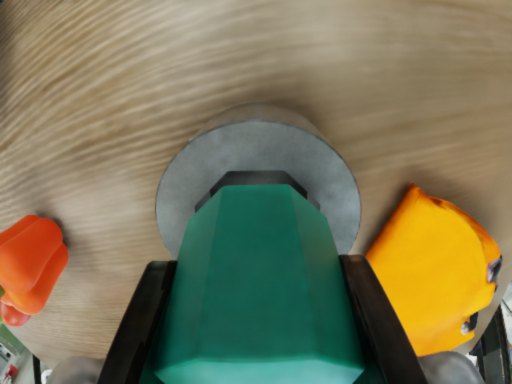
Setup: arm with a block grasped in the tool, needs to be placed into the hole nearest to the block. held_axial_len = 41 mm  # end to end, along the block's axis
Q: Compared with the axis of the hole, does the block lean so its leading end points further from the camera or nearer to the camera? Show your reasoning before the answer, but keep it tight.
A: Leading end at (257, 240)
30 mm back along its center line: (259, 342)
If it were straight, that would be at (255, 332)
The difference has a component of 11.3 px further from the camera
At about 2.65 px/mm, that's 11.3 / 2.65 = 4.3 mm
Its tail end leans asin(4.3 / 30) = 8° that way, so its leading end points nearer to the camera
So: Nearer
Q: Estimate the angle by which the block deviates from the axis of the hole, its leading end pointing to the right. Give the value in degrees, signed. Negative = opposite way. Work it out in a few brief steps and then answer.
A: Leading end at (257, 240)
30 mm back along its center line: (259, 342)
If it were straight, that would be at (255, 332)
The difference has a component of 4.6 px to the right
At about 5.17 px/mm, that's 4.6 / 5.17 = 0.9 mm
Its tail end leans asin(0.9 / 30) = 2° that way, so its leading end points to the left
So: -2
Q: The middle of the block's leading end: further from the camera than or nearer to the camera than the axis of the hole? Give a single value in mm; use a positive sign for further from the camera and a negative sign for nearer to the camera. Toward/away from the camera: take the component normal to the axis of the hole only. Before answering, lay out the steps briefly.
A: Leading end at (257, 240), hole at (257, 228)
Gap along the axis ≈ 8.4 mm
Pushed straight in, it lands at (258, 223)
Its miss has a component of 4.5 px nearer to the camera
Scale that way ≈ 2.75 px/mm
Offset = 4.5 / 2.75 = 1.6 mm
So: -1.6
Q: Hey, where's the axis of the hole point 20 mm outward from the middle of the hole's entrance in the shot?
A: (256, 273)
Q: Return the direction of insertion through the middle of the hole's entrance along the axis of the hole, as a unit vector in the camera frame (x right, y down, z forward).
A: [0.02, -0.43, 0.90]
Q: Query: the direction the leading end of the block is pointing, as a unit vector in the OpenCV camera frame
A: [0.00, -0.56, 0.83]
